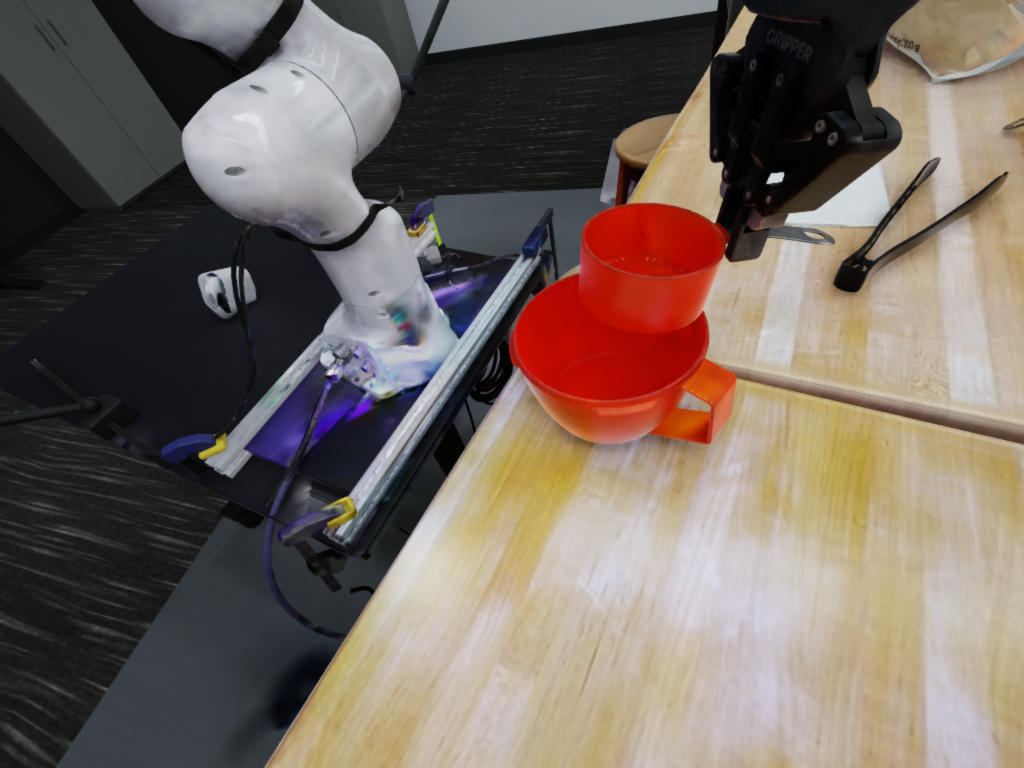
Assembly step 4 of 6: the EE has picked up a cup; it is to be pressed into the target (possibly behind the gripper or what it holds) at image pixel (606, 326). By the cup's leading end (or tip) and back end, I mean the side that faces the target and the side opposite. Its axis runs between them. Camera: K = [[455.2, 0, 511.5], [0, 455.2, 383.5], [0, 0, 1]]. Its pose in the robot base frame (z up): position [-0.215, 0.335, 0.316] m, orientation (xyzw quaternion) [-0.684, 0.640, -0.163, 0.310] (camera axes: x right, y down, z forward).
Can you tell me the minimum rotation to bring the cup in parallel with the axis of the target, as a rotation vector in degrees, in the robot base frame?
[-7, -2, 0]

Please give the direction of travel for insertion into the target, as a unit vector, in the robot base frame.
[0.00, 0.00, -1.00]

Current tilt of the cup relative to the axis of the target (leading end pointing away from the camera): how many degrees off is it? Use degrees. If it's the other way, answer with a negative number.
-3

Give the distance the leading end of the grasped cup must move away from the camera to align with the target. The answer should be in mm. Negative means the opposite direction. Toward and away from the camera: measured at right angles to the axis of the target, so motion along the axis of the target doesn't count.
-15.5

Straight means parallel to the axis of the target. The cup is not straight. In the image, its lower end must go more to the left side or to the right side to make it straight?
right

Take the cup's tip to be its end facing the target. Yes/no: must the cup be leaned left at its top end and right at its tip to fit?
yes

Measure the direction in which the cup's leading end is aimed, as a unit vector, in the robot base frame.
[-0.04, 0.12, -0.99]

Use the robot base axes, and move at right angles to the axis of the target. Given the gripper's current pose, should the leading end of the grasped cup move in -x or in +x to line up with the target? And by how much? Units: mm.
-x, 14.7 mm
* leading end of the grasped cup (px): [640, 293]
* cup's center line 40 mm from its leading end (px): [650, 242]
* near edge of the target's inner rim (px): [603, 400]
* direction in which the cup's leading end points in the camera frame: [0.05, 0.66, 0.75]
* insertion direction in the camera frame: [0.17, 0.63, 0.75]
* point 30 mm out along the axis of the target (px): [605, 294]
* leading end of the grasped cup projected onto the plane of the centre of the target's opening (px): [639, 311]
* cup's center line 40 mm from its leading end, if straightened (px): [643, 244]
